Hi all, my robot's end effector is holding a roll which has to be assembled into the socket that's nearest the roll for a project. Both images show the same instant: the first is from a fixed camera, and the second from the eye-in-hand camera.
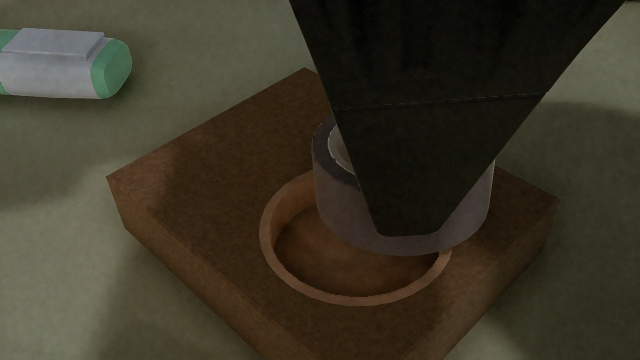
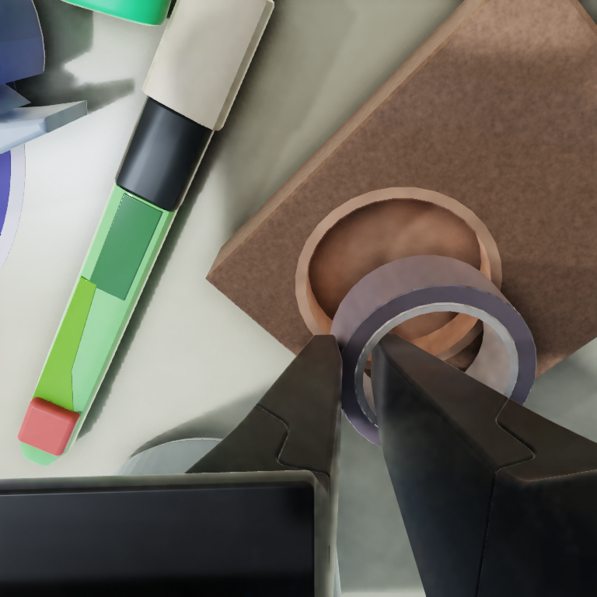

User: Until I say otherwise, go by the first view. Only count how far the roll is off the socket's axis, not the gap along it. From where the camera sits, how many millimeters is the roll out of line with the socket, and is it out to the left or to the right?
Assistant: 9.3 mm, to the right
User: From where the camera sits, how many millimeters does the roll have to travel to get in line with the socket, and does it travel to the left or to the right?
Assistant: 9.3 mm, to the left
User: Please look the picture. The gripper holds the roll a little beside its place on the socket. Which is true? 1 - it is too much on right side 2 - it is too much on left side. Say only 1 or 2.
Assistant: 1
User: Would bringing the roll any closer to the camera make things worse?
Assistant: No
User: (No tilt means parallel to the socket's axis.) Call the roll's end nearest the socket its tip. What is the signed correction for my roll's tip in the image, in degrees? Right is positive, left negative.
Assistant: -3°
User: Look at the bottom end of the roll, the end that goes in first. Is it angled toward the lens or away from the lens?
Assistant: toward
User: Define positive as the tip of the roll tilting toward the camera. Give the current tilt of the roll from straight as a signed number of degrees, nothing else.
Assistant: 5
